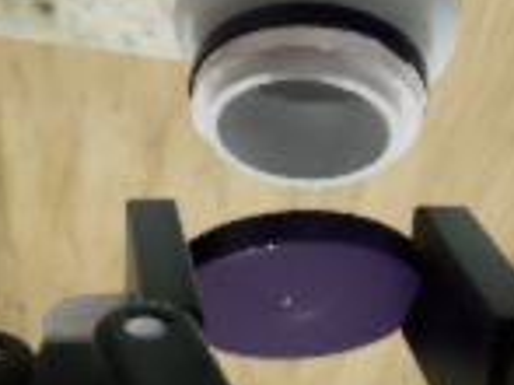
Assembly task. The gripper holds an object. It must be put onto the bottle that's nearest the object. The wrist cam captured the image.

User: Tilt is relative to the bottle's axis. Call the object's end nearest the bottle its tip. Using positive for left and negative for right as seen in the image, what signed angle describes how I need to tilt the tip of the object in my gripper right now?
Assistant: -9.5°

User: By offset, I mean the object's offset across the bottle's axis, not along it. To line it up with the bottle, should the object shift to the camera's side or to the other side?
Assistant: the other side

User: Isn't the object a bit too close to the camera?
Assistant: Yes
